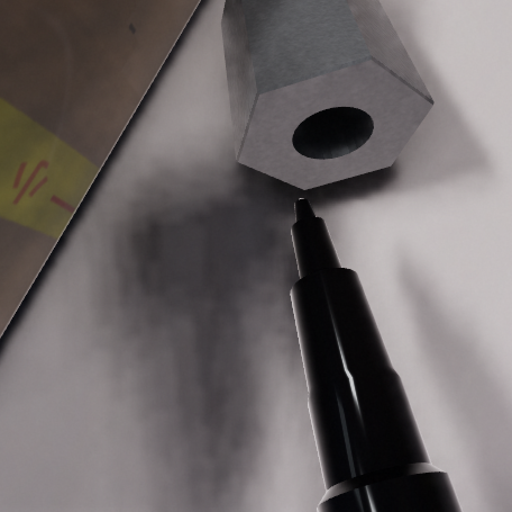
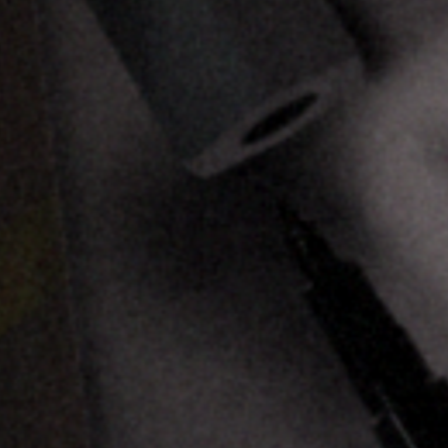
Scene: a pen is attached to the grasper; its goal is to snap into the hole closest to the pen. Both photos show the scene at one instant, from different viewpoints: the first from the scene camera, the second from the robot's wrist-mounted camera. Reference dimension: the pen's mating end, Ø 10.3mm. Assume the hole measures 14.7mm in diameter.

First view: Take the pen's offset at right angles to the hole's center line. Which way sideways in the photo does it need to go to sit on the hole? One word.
right
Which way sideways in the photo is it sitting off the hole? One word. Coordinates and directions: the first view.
left
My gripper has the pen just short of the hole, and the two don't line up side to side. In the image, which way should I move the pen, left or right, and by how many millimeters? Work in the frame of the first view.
Right, 8.2 mm
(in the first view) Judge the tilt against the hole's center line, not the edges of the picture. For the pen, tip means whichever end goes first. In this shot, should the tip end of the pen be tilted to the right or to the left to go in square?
It should be tilted to the right.
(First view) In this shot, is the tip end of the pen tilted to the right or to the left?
It's tilted to the left.
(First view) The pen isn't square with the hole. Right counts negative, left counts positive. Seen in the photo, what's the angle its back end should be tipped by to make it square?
3°
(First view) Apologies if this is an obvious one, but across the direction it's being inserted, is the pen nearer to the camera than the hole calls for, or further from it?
further
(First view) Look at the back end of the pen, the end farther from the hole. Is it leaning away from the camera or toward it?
Toward it
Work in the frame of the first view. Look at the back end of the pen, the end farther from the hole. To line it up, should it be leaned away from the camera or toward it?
Away
